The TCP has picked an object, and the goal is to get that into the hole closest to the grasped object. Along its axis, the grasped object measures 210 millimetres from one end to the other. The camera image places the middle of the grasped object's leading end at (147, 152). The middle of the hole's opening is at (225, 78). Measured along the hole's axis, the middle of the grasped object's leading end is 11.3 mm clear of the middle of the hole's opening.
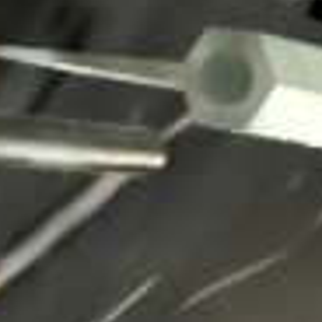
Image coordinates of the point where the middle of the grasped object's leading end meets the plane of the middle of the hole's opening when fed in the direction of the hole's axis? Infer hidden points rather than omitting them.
(201, 161)
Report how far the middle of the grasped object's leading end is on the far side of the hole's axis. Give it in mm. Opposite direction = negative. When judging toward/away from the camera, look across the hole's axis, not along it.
1
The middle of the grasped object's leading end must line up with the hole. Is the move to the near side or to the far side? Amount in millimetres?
1 mm to the near side
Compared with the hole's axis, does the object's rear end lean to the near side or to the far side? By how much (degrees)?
2.6 degrees to the near side
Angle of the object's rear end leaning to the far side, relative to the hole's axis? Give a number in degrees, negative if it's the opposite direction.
-2.6
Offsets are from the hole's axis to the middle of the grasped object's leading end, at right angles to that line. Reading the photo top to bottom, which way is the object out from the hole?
Toward the bottom
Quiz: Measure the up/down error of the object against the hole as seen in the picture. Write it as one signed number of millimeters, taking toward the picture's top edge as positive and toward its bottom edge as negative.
-10 mm
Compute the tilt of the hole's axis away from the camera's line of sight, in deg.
30.5
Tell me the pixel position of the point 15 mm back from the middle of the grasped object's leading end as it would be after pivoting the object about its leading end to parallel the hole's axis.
(71, 139)
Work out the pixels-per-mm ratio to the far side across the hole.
7.8
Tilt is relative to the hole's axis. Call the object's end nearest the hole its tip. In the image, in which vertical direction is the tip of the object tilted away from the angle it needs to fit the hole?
Up
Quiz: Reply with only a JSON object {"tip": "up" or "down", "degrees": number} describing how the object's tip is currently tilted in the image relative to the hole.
{"tip": "up", "degrees": 1.9}
